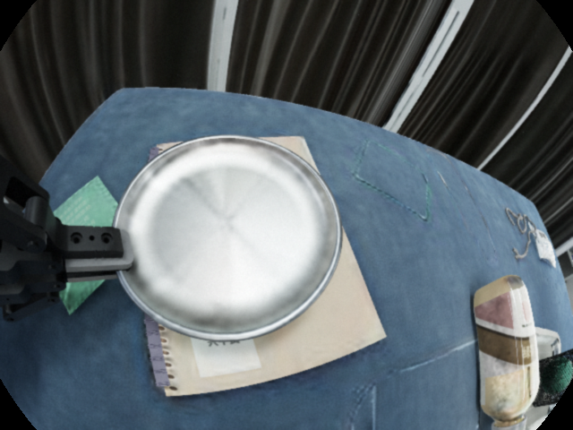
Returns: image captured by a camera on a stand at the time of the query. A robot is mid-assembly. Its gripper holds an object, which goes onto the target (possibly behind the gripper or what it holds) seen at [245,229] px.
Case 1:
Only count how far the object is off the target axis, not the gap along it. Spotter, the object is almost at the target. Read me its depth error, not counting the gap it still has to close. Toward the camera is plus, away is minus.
+7.2 mm

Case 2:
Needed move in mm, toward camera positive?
-7.2 mm

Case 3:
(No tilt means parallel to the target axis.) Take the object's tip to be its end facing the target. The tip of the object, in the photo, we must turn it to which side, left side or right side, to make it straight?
left

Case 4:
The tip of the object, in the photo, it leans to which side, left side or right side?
right

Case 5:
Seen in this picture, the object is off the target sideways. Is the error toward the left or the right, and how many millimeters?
Toward the left, 12.5 mm
